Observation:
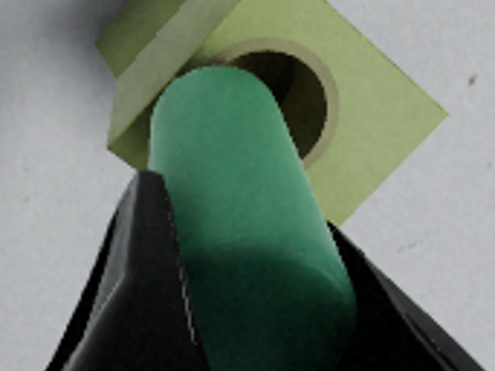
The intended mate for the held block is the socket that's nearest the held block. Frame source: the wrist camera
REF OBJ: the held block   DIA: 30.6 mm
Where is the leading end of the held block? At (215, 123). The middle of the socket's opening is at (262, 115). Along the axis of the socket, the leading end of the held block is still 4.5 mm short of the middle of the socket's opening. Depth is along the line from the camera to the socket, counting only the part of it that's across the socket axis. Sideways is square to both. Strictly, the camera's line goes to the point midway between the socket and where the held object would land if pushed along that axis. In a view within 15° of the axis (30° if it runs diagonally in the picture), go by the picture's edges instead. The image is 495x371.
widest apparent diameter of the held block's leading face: 128 px
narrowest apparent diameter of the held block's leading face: 113 px
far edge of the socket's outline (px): (283, 171)
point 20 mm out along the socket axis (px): (279, 150)
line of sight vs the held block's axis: 28°
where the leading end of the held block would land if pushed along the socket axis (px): (213, 115)
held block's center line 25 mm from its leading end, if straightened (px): (229, 173)
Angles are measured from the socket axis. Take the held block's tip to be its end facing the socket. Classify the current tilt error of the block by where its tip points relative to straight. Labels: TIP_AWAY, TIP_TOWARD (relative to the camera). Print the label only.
TIP_TOWARD
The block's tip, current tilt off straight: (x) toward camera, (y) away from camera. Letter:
x
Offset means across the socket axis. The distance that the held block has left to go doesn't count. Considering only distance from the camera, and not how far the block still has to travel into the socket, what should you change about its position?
Move it farther from the camera
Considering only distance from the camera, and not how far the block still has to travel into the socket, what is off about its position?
It is too close to the camera
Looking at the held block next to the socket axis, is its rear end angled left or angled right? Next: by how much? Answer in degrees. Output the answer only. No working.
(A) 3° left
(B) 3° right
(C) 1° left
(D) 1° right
A
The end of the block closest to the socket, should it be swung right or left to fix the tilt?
It should be swung left.
